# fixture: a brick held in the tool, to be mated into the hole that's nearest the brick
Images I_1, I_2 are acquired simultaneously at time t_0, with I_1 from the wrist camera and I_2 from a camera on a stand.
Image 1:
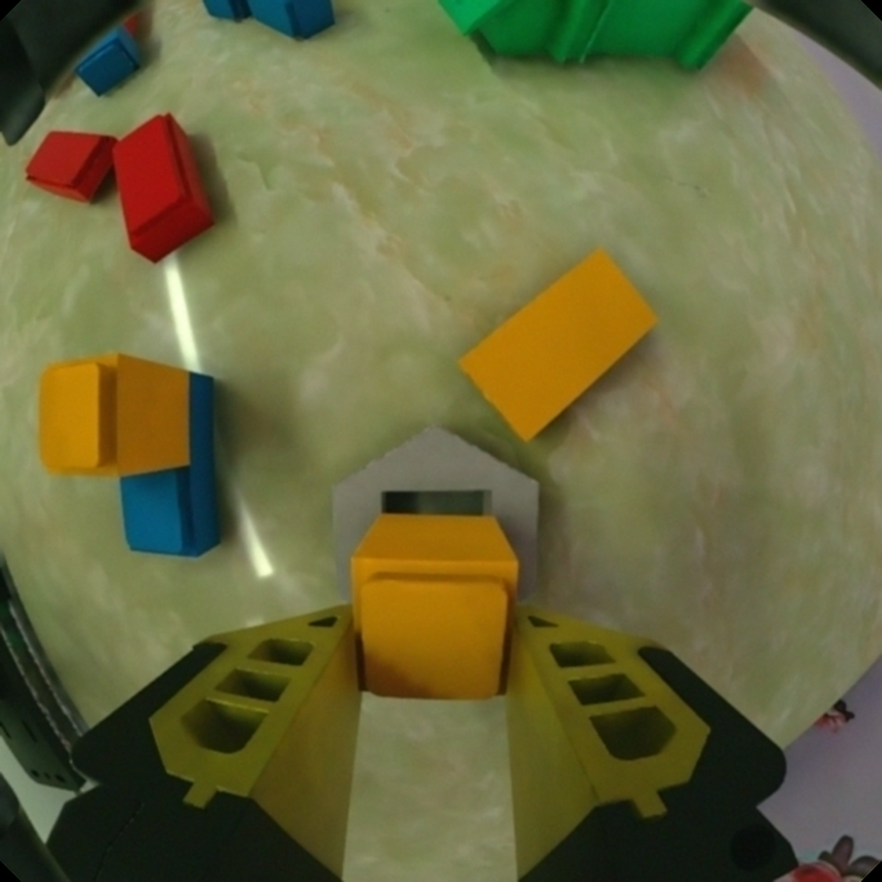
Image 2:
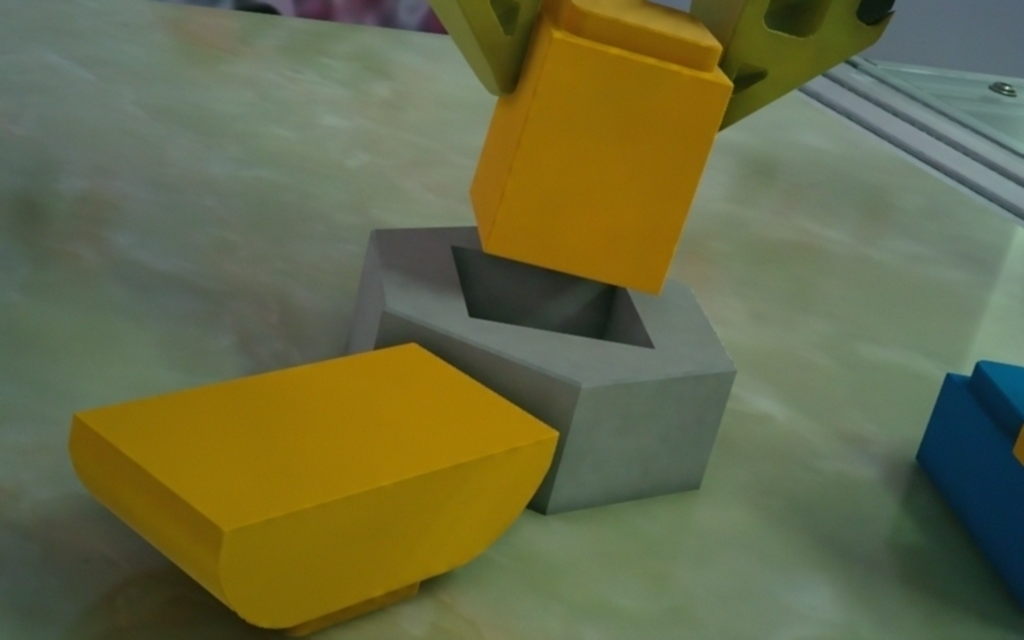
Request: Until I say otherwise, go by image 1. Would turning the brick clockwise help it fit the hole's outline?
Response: No.

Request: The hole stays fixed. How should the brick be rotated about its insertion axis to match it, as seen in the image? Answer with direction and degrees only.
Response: counterclockwise 2 degrees

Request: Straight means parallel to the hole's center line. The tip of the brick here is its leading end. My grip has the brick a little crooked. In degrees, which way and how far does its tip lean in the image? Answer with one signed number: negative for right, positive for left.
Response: -3°

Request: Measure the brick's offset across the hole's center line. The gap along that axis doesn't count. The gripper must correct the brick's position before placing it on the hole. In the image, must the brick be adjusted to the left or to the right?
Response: To the right

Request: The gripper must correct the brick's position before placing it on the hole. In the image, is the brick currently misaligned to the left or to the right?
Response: To the left

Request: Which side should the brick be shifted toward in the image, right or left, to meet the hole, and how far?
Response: Right, 1.4 mm

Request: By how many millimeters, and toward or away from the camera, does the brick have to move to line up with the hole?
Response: 4.8 mm toward the camera.
